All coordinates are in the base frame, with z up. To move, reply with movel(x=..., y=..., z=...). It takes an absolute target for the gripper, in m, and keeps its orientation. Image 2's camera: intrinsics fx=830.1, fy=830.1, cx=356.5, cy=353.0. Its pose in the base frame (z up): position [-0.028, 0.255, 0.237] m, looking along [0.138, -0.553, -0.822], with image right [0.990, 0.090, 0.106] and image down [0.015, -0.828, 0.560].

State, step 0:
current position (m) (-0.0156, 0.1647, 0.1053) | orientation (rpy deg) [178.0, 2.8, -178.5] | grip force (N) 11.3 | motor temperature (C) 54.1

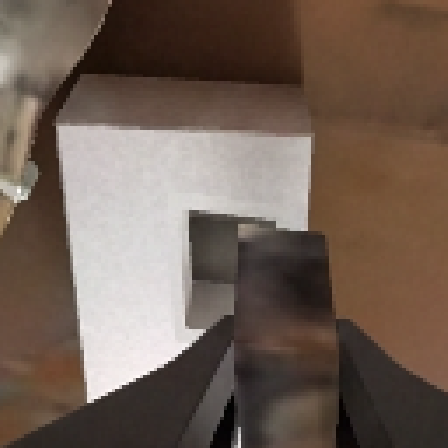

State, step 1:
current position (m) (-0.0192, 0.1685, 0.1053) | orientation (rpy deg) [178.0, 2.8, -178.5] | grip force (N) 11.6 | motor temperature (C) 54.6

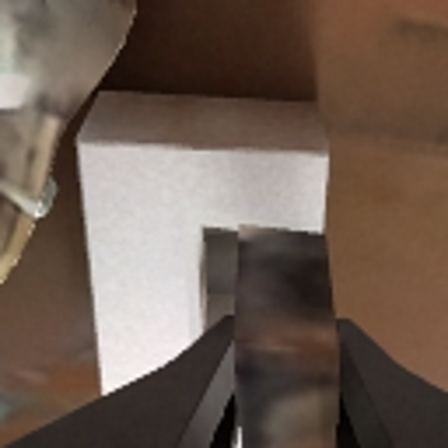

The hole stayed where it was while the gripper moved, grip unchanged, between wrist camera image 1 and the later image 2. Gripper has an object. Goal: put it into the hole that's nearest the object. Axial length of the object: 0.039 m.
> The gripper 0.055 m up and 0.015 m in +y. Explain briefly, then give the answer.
Now at (-0.0192, 0.1685, 0.1053)
Move by (0.0000, 0.0150, 0.0550)
x: -0.0192 + 0.0000 = -0.0192
y: 0.1685 + 0.0150 = 0.1835
z: 0.1053 + 0.0550 = 0.1603
Answer: movel(x=-0.0192, y=0.1835, z=0.1603)
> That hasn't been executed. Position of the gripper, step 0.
(-0.0156, 0.1647, 0.1053)
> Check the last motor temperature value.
54.6 C
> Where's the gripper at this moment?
(-0.0192, 0.1685, 0.1053)
